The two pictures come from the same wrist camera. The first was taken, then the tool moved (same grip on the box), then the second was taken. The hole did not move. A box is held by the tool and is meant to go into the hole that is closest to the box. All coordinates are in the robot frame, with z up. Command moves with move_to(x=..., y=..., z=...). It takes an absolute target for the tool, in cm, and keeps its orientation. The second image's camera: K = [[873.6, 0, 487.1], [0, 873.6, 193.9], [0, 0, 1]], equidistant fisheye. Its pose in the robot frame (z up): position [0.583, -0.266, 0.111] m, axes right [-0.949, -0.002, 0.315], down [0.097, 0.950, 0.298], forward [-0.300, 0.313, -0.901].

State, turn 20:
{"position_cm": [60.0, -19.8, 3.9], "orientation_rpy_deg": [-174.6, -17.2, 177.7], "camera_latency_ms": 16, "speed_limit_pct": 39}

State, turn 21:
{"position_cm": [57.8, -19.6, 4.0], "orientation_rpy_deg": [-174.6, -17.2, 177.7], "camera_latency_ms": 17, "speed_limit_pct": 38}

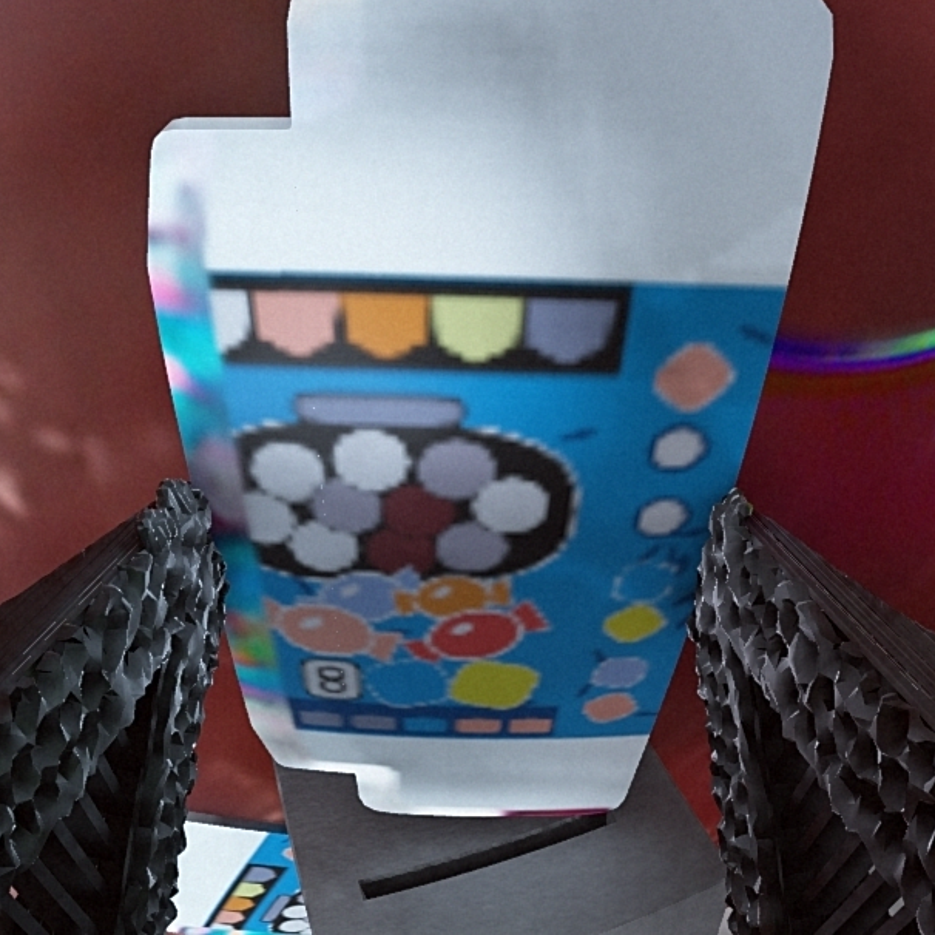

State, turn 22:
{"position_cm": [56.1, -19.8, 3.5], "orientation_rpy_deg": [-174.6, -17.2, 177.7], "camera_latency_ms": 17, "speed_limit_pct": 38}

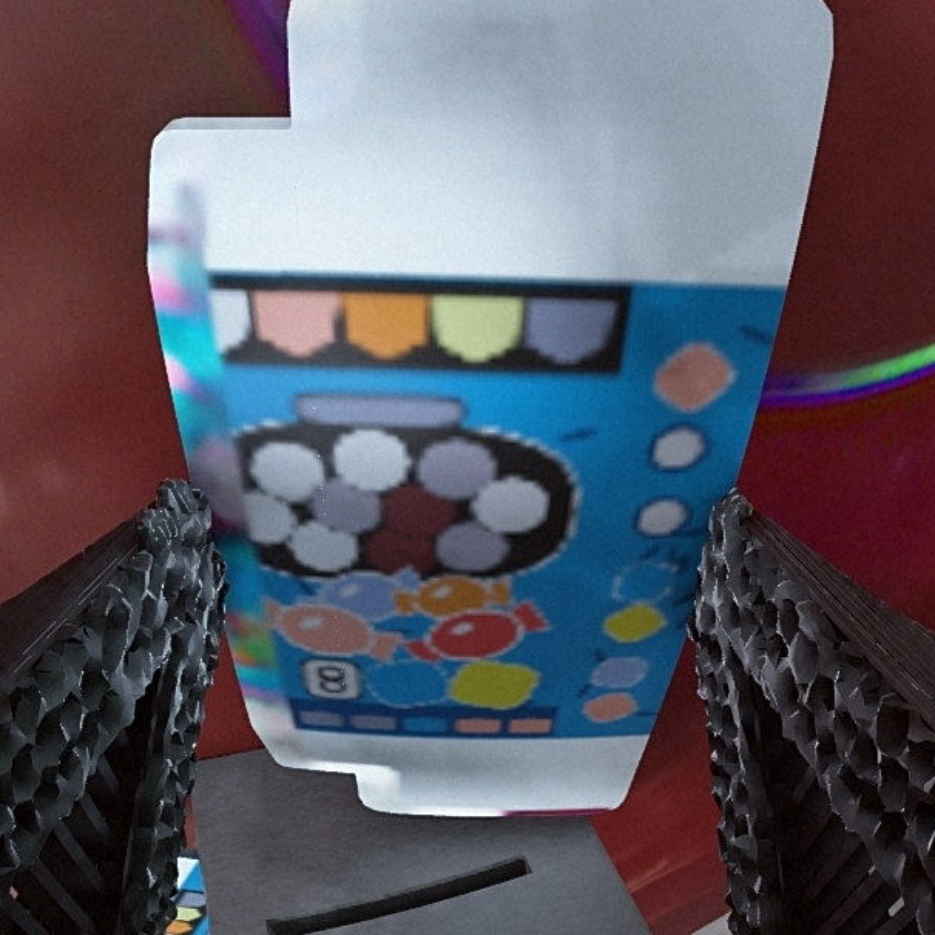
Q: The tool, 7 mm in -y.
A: move_to(x=56.1, y=-20.5, z=3.5)
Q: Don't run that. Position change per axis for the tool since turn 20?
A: [-3.9, 0.0, -0.4]
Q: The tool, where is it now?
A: [56.1, -19.8, 3.5]
